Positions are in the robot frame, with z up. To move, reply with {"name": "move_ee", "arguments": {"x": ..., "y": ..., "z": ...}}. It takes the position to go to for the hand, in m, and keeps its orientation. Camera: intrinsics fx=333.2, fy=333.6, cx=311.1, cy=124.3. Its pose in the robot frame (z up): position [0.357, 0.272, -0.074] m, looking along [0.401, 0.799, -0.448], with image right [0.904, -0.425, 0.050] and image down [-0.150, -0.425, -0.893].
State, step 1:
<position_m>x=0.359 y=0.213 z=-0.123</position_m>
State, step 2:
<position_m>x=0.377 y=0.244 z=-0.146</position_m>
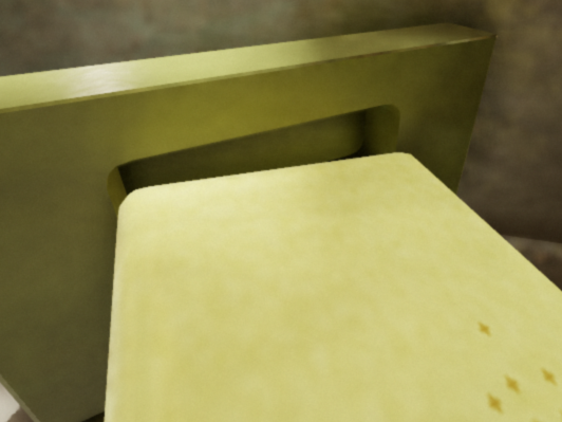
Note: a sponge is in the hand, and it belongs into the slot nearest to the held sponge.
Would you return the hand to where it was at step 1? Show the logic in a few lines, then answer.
Now at x=0.377 y=0.244 z=-0.146
Move by x=-0.018 y=-0.031 z=0.023
x: 0.377 - 0.018 = 0.359
y: 0.244 - 0.031 = 0.213
z: -0.146 + 0.023 = -0.123
Final answer: {"name": "move_ee", "arguments": {"x": 0.359, "y": 0.213, "z": -0.123}}
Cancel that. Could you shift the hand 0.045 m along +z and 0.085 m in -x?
{"name": "move_ee", "arguments": {"x": 0.292, "y": 0.244, "z": -0.101}}
